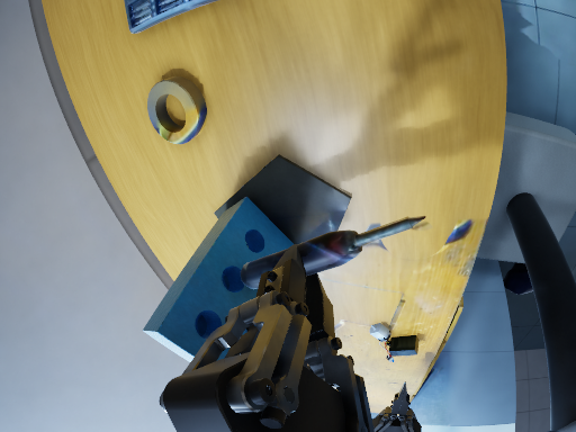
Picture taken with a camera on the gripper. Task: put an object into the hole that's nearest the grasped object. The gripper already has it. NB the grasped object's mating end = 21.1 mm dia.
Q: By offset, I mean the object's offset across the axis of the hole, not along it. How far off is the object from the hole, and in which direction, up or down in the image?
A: 2 mm down
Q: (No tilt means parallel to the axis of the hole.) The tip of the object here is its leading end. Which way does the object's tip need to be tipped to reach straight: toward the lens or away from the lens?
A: Away from the lens, by 6°.
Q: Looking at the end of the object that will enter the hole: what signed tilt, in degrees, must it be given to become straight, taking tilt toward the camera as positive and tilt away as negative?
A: -6°
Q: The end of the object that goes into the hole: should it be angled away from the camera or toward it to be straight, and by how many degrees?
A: Away from the camera, 6°
